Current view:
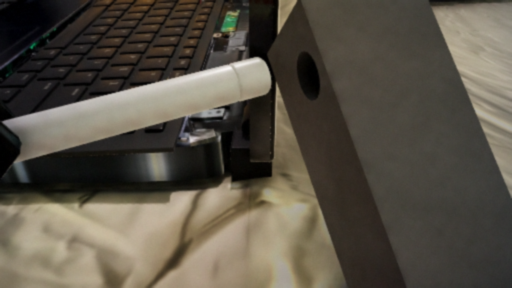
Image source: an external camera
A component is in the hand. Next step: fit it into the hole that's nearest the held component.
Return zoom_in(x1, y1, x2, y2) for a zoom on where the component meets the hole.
zoom_in(130, 0, 370, 240)
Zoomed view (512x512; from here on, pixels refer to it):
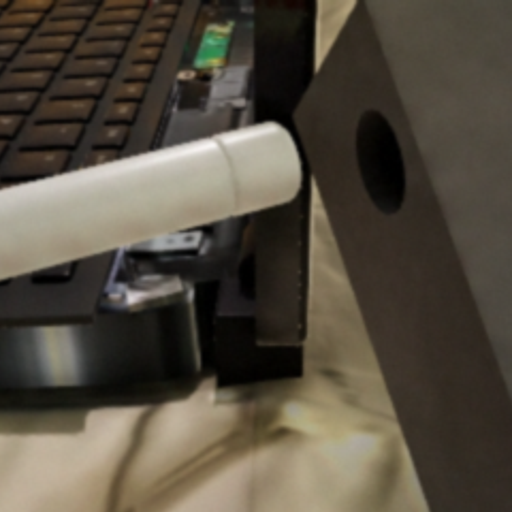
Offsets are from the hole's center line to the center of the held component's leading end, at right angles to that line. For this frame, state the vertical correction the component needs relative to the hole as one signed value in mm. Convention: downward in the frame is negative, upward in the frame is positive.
-3.2 mm
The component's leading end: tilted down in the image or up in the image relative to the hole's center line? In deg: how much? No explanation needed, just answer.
Up, 2°
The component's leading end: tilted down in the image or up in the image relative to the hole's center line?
Up
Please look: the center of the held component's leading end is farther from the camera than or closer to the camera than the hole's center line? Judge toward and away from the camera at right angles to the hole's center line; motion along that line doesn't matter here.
Closer
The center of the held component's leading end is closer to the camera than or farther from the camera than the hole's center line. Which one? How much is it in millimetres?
Closer, 3.9 mm
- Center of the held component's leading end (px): (289, 159)
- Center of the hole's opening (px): (379, 162)
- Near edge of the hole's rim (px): (402, 158)
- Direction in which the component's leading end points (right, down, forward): [0.92, -0.28, 0.28]
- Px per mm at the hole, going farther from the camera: 3.0
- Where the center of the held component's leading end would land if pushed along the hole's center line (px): (386, 136)
